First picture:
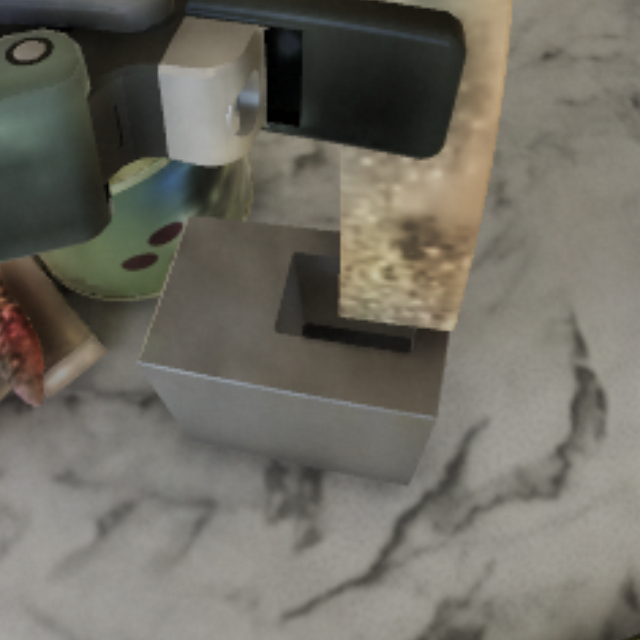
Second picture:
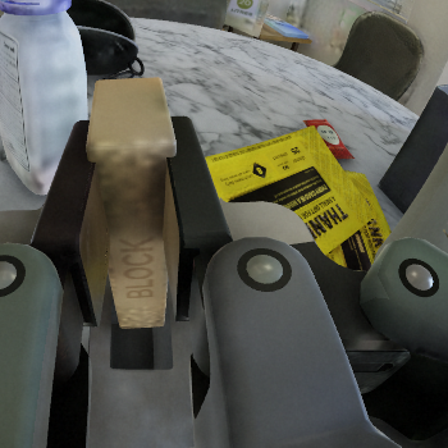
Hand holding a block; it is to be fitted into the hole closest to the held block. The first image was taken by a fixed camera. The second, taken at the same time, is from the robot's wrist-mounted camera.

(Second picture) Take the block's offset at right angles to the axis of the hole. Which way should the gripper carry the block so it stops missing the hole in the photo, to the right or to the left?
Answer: It should carry it to the right.
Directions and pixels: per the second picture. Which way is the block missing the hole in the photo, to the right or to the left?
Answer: It's missing it to the left.
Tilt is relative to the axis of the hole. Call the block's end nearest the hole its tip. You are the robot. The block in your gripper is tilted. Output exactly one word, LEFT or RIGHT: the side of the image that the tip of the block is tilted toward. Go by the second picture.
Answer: RIGHT
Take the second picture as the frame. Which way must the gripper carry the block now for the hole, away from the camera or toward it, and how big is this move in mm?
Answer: Toward the camera, 10 mm.
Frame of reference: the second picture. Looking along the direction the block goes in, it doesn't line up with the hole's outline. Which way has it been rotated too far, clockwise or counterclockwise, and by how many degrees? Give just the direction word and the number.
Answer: counterclockwise 2
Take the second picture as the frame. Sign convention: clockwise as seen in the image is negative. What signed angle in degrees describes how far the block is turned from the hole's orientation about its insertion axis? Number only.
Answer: 2
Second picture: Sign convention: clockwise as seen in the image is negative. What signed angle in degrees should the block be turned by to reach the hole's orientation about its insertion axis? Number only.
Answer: -2
